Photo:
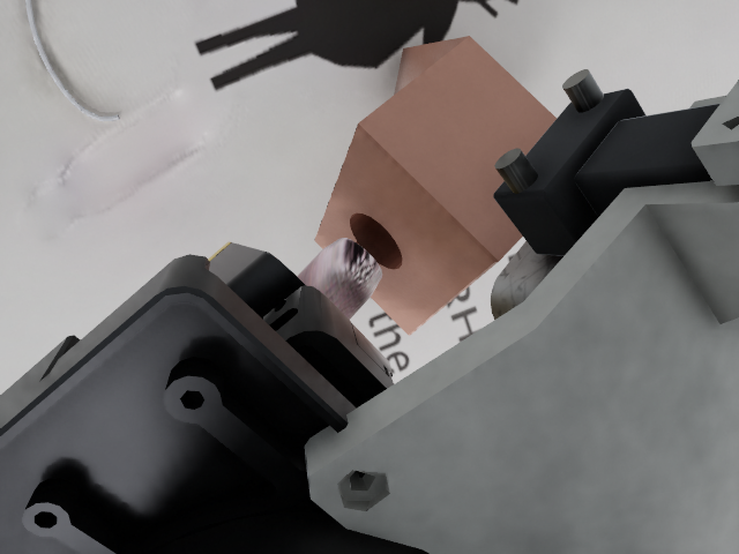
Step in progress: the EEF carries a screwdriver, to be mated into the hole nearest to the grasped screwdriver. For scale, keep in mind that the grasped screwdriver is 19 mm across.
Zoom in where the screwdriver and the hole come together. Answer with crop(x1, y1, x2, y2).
crop(320, 180, 440, 300)
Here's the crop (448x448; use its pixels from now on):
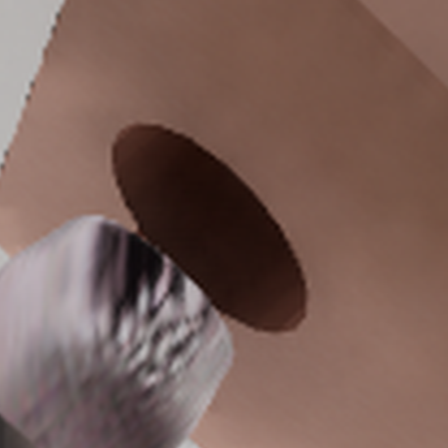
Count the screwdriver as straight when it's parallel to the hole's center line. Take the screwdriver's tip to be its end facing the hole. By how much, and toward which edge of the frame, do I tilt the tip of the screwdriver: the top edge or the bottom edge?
5° toward the bottom edge
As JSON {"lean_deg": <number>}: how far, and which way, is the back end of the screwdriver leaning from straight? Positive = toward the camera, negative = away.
{"lean_deg": -9}
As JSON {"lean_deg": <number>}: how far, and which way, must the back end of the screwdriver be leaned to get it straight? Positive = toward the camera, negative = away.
{"lean_deg": 9}
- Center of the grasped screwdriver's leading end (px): [169, 274]
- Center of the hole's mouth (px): [207, 230]
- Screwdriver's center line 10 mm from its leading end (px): [81, 367]
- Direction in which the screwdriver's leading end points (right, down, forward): [0.66, -0.72, 0.22]
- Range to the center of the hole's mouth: 18.0 cm
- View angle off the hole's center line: 65 degrees
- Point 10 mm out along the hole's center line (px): [119, 310]
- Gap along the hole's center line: 5 mm
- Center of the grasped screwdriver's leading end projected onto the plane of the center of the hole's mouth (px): [212, 234]
